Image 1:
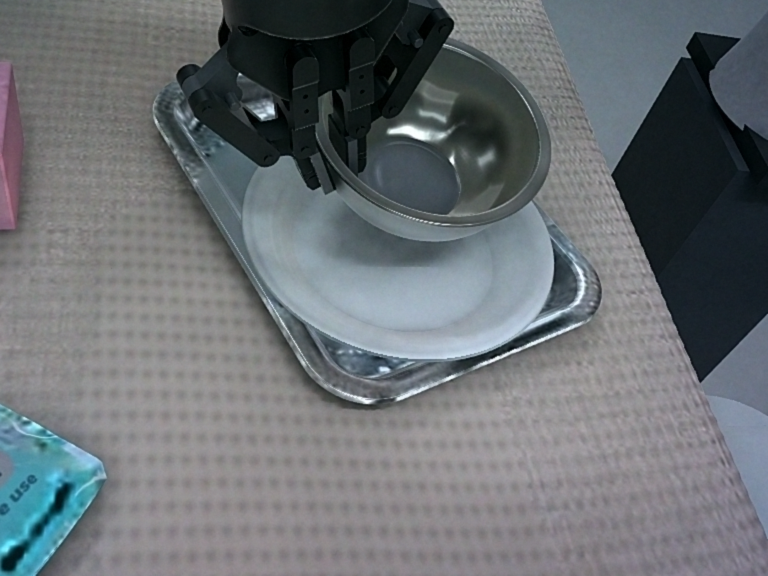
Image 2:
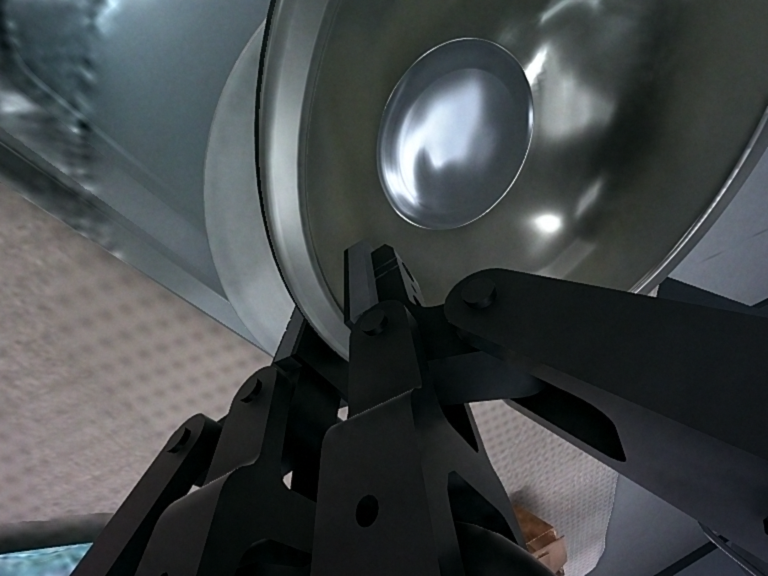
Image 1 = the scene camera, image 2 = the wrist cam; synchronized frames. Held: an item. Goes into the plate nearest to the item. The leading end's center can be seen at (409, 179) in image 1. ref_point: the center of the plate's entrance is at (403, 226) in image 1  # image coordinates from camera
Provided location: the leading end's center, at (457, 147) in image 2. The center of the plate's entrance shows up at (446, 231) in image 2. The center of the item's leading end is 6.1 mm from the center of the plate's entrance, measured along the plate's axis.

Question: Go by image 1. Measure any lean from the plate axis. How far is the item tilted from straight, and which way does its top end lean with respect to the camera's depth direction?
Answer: 8 degrees, top end toward the camera
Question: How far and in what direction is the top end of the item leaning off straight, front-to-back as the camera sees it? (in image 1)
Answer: 8° toward the camera
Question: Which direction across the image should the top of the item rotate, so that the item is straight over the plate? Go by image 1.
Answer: Left
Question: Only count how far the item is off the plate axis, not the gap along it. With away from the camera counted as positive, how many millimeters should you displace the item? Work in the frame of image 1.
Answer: -32.8 mm
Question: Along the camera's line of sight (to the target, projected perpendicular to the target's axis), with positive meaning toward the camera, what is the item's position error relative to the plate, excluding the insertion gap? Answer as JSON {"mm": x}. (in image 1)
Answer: {"mm": -32.8}
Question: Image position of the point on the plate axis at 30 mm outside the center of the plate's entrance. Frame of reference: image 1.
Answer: (416, 190)
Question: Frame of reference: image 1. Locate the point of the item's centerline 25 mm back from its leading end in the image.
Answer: (420, 153)
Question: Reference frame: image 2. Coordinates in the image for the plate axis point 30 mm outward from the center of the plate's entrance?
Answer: (486, 254)
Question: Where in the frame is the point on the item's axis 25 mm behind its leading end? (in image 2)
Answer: (498, 163)
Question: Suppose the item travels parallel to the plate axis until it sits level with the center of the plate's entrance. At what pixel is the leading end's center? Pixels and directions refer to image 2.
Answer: (449, 147)
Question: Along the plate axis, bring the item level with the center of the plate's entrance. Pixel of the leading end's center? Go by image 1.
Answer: (406, 187)
